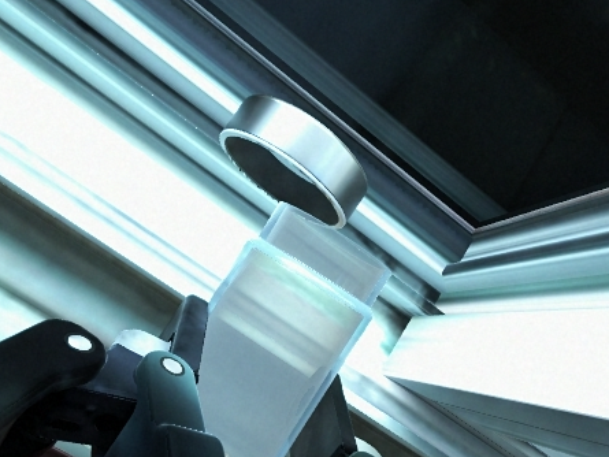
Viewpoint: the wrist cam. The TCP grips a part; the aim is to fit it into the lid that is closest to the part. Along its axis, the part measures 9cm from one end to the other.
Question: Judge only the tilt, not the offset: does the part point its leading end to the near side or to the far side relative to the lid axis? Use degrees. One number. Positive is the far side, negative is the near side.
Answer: -9

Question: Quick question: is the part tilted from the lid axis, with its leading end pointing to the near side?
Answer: Yes

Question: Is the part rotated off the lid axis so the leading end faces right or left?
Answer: Left

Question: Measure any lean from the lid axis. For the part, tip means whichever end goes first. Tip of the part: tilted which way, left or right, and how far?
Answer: 3° to the left

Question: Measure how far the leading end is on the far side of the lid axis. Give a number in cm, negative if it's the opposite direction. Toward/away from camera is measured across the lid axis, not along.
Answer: -0.49

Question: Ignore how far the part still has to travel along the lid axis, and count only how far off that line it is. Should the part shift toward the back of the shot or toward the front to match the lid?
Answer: Toward the back

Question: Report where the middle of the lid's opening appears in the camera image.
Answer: (282, 183)

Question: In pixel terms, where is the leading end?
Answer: (336, 238)

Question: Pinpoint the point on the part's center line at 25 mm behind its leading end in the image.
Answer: (290, 311)

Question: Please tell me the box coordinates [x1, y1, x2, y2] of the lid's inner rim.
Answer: [224, 135, 338, 225]

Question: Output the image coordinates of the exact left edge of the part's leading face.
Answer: (279, 202)

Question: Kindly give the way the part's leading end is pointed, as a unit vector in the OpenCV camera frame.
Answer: [0.53, -0.85, -0.04]

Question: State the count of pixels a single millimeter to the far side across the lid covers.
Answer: 1.0

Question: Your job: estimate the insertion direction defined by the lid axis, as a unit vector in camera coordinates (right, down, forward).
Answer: [0.55, -0.83, 0.11]

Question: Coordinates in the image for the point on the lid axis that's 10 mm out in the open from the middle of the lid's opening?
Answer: (263, 211)

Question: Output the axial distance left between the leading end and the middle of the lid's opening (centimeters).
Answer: 0.53

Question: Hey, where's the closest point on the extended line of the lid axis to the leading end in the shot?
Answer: (272, 198)

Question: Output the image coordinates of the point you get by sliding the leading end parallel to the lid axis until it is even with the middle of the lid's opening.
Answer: (345, 223)

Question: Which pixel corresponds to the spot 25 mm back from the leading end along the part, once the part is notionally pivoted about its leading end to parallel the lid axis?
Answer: (288, 309)
